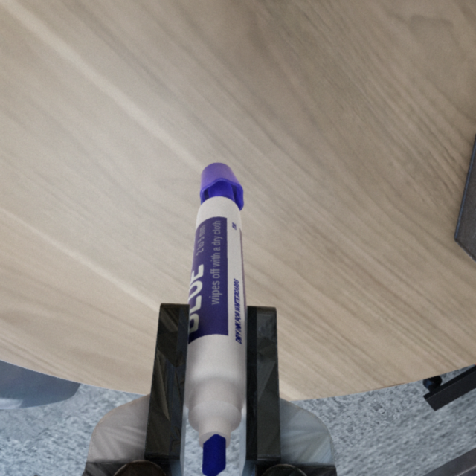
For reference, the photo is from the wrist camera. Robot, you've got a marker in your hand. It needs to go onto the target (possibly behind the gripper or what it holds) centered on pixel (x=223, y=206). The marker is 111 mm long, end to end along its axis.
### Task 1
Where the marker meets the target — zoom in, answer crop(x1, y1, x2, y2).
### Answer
crop(170, 160, 270, 260)
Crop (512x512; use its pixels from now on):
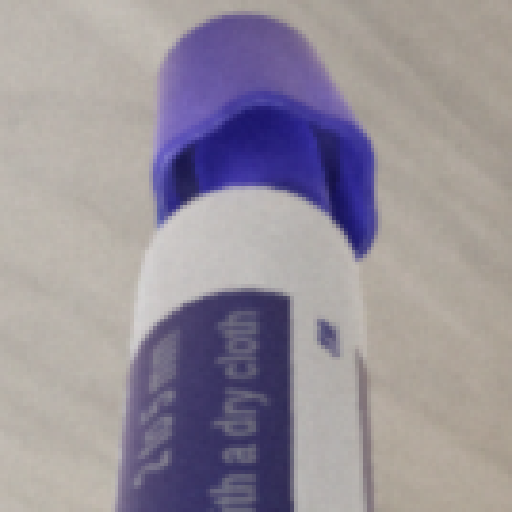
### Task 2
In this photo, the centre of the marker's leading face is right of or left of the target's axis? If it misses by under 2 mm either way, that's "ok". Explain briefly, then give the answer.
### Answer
Leading end at x=250, y=282, target at x=274, y=235
Gap along the axis ≈ 7.4 mm
Pushed straight on, it lands at x=241, y=240
Its miss has a component of 32.6 px left
Scale that way ≈ 12.45 px/mm
Offset = 32.6 / 12.45 = 2.6 mm
So: left
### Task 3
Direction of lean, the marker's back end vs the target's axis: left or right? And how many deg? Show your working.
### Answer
Leading end at x=250, y=282
30 mm back along its center line: x=246, y=488
If it were straight, that would be at x=292, y=490
The difference has a component of 44.5 px left
At about 14.83 px/mm, that's 44.5 / 14.83 = 3.0 mm
Its back end leans asin(3.0 / 30) = 6° that way, so its leading end points right
So: left, 6°
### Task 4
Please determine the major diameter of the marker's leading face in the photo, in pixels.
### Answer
219 px
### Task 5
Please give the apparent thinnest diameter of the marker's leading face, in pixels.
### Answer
191 px
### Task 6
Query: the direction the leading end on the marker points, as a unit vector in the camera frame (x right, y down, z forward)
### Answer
[-0.02, -0.51, 0.86]
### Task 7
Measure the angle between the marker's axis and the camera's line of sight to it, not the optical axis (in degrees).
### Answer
28°
